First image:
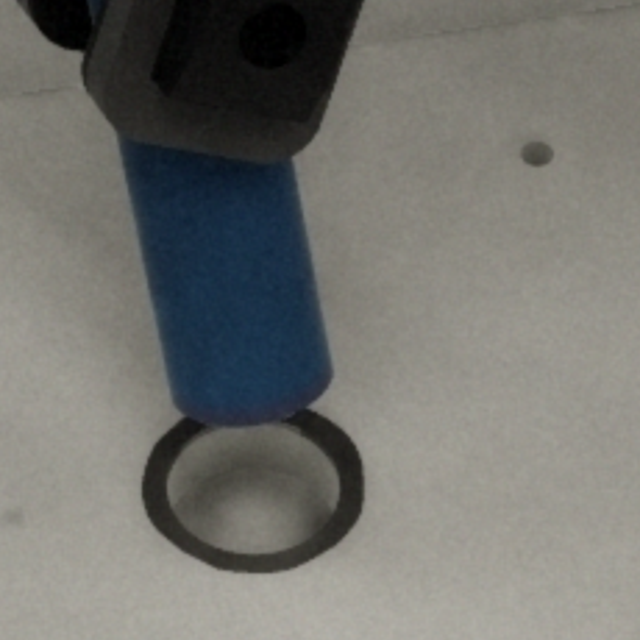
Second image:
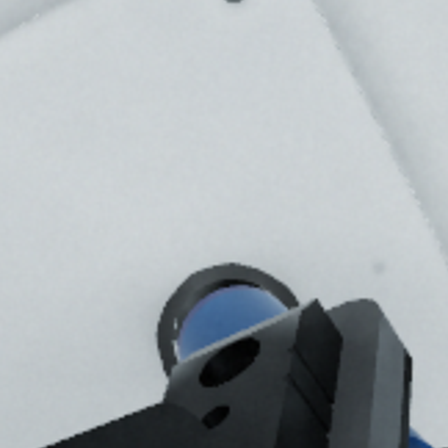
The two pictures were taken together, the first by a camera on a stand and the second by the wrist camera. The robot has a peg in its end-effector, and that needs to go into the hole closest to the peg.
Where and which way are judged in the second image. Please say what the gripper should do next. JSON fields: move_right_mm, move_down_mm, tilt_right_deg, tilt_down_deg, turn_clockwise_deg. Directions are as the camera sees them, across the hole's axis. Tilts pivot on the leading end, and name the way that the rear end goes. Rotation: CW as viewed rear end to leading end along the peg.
{"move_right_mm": -0.2, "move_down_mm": 0.2, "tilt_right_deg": -15, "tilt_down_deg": -16, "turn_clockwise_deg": 0}
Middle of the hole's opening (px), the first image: (253, 485)
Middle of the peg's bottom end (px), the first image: (252, 386)
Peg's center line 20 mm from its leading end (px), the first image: (217, 208)
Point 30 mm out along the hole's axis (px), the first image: (257, 290)
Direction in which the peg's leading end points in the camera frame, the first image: [0.15, 0.83, 0.54]
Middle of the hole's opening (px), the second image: (231, 337)
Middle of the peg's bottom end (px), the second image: (235, 342)
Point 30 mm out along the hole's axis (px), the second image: (235, 350)
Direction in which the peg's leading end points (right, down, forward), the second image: [-0.29, -0.36, 0.88]
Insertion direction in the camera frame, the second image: [-0.03, -0.09, 1.00]
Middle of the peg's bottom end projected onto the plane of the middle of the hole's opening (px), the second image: (233, 336)
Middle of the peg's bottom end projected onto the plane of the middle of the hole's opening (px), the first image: (251, 486)
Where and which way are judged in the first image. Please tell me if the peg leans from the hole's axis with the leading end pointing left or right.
Right
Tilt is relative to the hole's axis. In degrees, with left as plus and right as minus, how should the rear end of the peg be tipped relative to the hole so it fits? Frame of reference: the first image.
-11°
